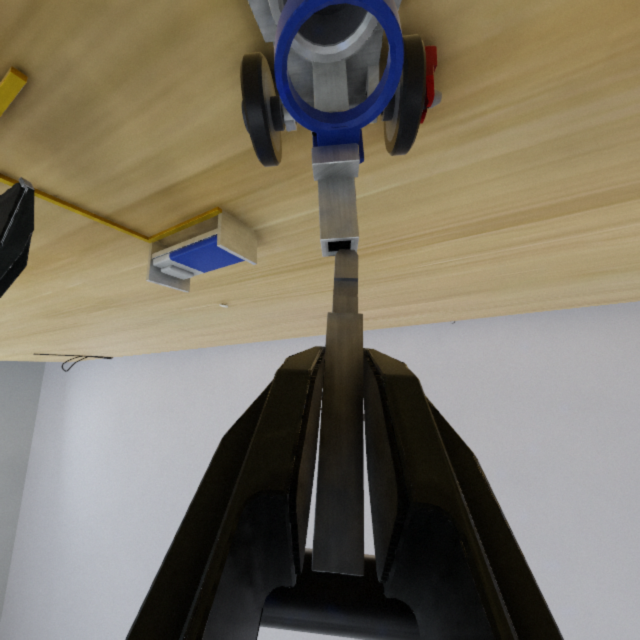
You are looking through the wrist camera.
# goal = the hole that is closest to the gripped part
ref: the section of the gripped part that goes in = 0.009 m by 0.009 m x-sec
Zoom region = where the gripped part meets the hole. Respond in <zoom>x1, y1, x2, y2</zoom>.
<zoom>300, 220, 420, 340</zoom>
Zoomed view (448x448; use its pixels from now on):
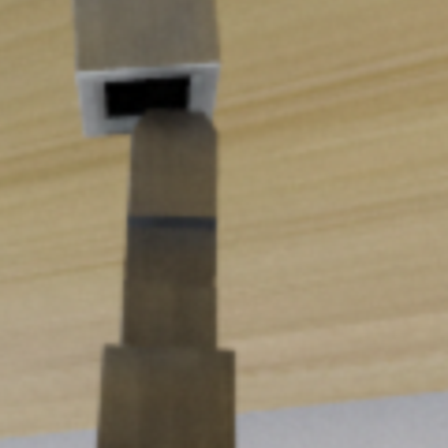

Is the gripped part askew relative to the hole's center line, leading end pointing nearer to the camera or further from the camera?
further

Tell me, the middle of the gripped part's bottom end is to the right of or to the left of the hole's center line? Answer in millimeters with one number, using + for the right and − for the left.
2.7

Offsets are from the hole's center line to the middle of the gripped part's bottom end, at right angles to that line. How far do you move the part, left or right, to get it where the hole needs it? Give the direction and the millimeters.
2.7 mm left
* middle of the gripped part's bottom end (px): (173, 127)
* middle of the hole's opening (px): (147, 104)
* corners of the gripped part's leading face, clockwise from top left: (141, 104), (209, 105), (204, 150), (140, 148)
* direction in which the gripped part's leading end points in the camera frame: [0.07, -0.89, 0.45]
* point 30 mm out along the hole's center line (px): (163, 370)
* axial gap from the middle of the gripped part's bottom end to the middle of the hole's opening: 2.9 mm
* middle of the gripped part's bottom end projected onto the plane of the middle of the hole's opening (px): (172, 103)
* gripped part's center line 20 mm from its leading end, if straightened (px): (185, 303)
